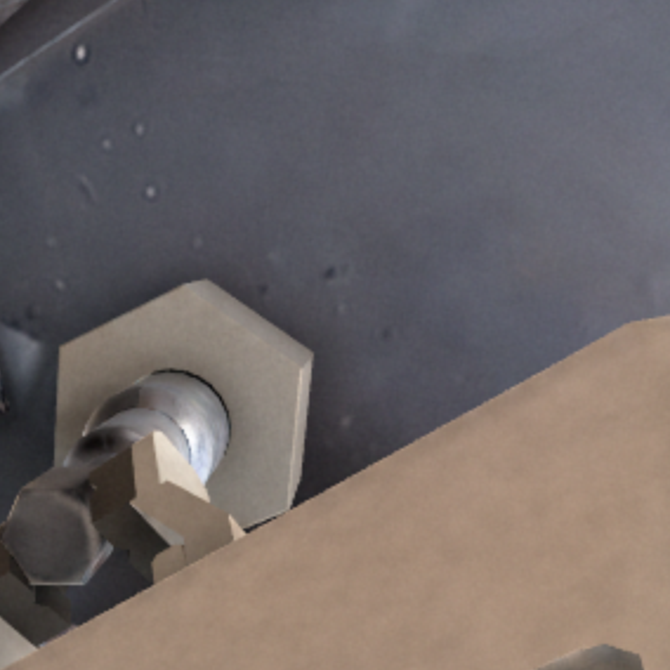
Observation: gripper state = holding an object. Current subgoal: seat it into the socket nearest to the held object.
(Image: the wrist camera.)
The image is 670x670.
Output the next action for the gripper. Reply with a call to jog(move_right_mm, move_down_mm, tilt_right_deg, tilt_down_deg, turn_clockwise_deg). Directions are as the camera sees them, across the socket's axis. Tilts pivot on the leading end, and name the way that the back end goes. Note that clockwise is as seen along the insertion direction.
jog(-0.3, -0.1, -1, 1, 0)
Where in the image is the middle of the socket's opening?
[172, 427]
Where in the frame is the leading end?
[171, 430]
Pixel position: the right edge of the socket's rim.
[231, 430]
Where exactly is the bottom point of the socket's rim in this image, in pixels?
[171, 485]
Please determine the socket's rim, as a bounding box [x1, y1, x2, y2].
[115, 368, 231, 485]
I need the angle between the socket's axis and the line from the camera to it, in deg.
15°
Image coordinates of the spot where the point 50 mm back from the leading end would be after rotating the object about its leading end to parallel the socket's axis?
[127, 468]
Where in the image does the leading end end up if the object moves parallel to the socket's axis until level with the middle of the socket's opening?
[173, 428]
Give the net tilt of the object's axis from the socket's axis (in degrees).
1°
